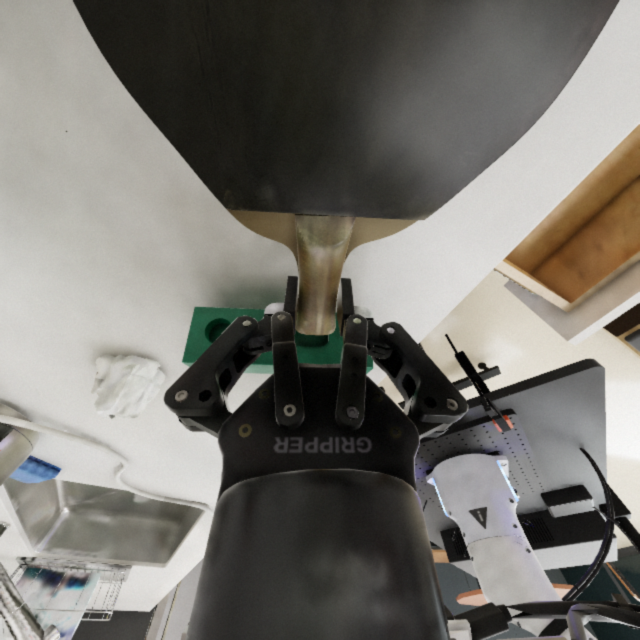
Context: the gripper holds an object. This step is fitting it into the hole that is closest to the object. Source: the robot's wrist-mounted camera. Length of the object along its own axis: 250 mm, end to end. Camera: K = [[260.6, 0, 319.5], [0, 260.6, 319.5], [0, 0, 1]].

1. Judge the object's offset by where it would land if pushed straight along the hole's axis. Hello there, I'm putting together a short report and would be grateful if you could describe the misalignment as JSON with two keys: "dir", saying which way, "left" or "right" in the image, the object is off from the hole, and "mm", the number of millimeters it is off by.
{"dir": "right", "mm": 3}
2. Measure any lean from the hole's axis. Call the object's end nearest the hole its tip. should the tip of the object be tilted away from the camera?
yes
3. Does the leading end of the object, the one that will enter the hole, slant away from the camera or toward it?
toward
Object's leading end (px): (314, 324)
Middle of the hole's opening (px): (309, 334)
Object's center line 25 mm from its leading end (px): (316, 305)
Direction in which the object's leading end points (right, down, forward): [-0.08, 0.58, 0.81]
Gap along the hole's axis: 21 mm
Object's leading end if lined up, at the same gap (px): (310, 325)
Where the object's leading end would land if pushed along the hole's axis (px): (313, 333)
